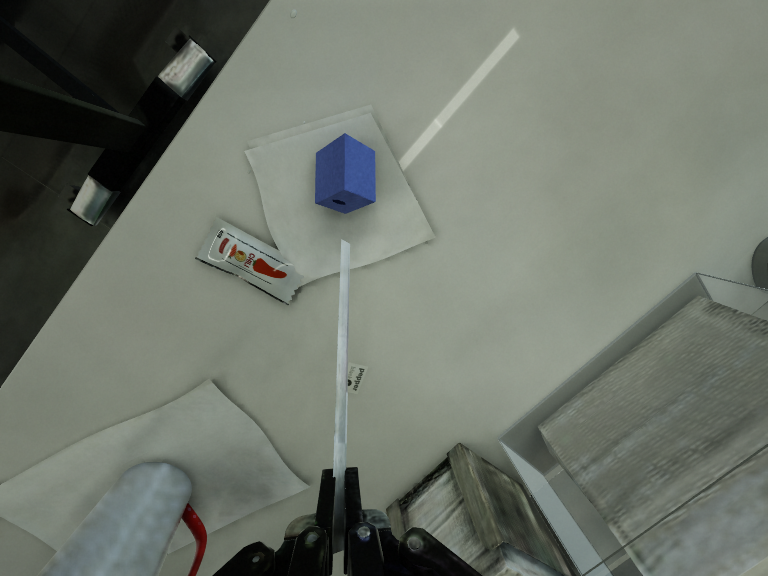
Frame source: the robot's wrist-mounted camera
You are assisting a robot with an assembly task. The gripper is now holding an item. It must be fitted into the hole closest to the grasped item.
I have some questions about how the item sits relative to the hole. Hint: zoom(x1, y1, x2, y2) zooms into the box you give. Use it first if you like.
zoom(300, 190, 410, 300)
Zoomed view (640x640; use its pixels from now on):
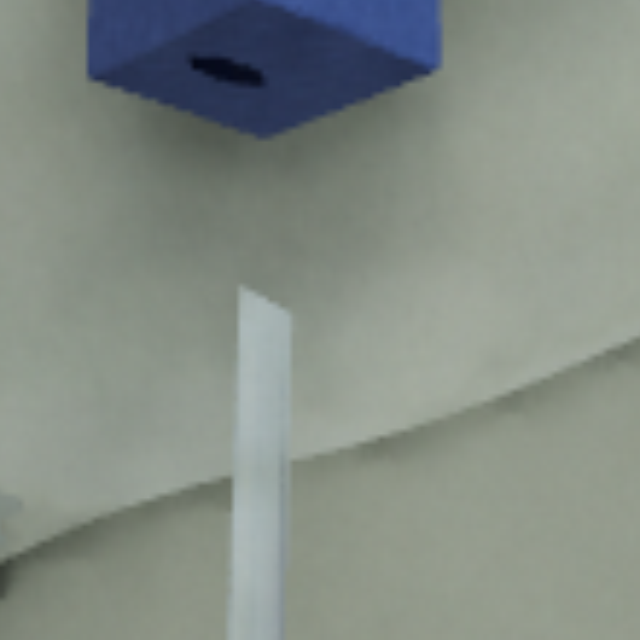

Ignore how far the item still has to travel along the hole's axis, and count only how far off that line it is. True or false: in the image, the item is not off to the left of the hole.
True

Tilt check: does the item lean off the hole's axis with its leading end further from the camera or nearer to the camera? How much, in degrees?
Further, 21°

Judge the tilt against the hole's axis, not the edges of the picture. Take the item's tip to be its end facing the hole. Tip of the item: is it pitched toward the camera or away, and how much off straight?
Away, 21°

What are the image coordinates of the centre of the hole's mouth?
(227, 70)

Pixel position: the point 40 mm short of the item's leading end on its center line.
(258, 578)

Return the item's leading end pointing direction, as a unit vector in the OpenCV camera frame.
[-0.04, -0.88, 0.47]

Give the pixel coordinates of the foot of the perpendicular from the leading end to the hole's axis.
(225, 300)

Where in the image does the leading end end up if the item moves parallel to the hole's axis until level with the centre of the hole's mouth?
(267, 71)

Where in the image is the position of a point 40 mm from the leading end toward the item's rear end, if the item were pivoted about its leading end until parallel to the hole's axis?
(264, 613)
